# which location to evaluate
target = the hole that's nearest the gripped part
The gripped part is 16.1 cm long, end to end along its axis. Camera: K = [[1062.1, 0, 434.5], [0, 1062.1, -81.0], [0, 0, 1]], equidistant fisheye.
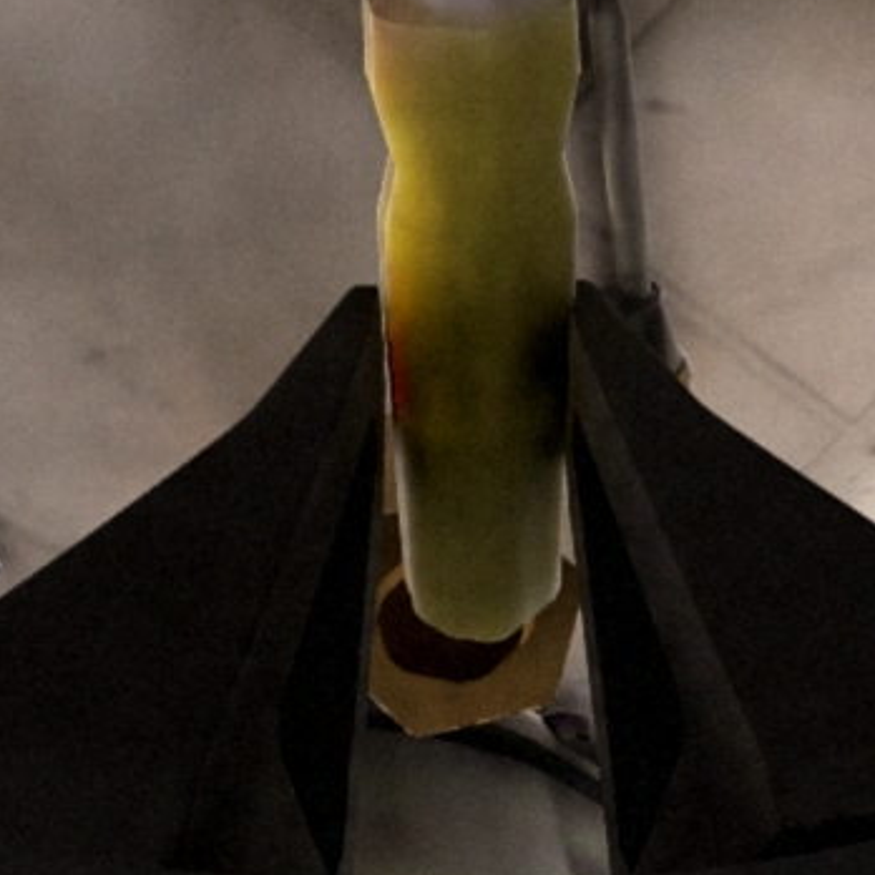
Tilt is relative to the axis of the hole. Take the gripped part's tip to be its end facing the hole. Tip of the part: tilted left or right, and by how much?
Right by 3°
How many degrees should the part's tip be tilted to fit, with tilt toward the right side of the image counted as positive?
-3°
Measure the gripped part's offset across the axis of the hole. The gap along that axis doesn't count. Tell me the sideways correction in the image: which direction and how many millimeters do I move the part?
Left, 3.7 mm
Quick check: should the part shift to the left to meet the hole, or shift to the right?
It should shift to the left.
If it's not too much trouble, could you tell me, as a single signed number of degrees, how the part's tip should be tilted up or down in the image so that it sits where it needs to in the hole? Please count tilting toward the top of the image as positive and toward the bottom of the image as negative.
+31°
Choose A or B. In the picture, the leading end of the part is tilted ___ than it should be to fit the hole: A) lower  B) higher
A
